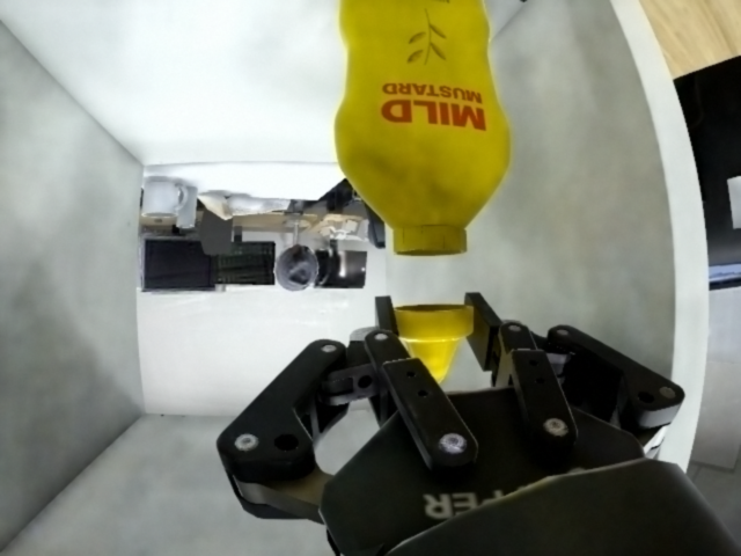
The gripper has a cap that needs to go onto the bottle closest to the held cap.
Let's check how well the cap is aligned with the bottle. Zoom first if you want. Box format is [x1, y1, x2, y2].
[320, 210, 500, 390]
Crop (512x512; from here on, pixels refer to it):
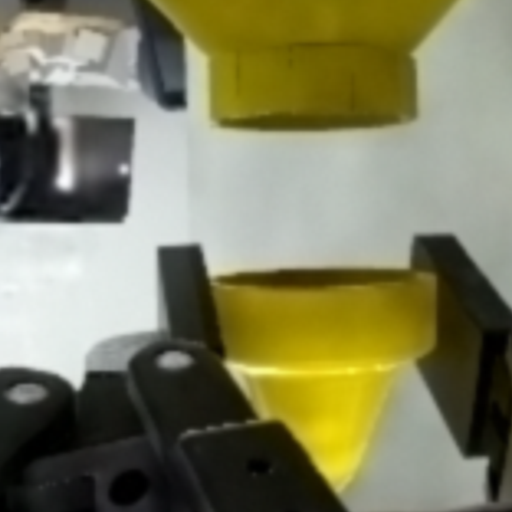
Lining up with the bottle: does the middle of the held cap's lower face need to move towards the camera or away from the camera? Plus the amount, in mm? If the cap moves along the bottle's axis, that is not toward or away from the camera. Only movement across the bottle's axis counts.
Hard to tell from this view: somewhere between 11.0 mm towards and 11.0 mm away. A closer look or another angle would help.
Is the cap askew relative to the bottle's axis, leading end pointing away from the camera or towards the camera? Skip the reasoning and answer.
Towards
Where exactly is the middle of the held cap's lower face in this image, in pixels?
(316, 277)
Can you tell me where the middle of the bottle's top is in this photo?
(312, 122)
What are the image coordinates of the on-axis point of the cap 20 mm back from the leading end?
(318, 400)
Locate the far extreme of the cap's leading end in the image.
(316, 267)
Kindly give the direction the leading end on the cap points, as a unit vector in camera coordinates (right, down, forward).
[-0.03, -1.00, 0.00]
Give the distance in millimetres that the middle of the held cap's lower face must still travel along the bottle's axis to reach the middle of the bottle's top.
24.0 mm
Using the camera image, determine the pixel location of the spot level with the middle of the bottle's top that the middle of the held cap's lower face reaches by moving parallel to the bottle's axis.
(313, 126)
